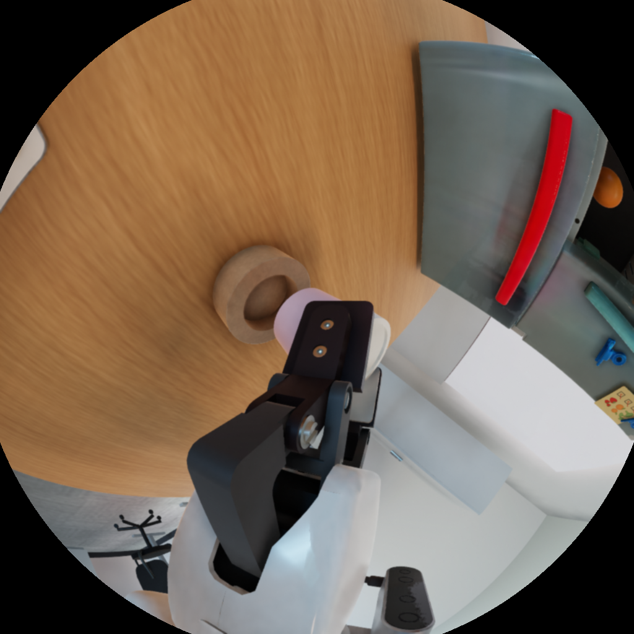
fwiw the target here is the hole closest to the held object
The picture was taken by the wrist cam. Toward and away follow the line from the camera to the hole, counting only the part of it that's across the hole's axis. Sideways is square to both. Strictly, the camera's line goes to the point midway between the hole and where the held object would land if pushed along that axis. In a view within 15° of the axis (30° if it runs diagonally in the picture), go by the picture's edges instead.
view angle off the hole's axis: 46°

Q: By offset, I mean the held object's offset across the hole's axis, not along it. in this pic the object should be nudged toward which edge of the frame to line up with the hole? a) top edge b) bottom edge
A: b

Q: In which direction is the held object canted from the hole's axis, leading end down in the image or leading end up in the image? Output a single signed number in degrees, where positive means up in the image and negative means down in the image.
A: 0
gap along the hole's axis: 32 mm
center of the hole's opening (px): (272, 304)
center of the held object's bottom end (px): (303, 318)

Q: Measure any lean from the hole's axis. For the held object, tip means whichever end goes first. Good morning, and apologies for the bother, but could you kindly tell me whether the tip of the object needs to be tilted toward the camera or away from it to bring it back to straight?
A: Toward

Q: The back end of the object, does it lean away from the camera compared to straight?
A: No
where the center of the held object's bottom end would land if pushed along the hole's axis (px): (276, 295)
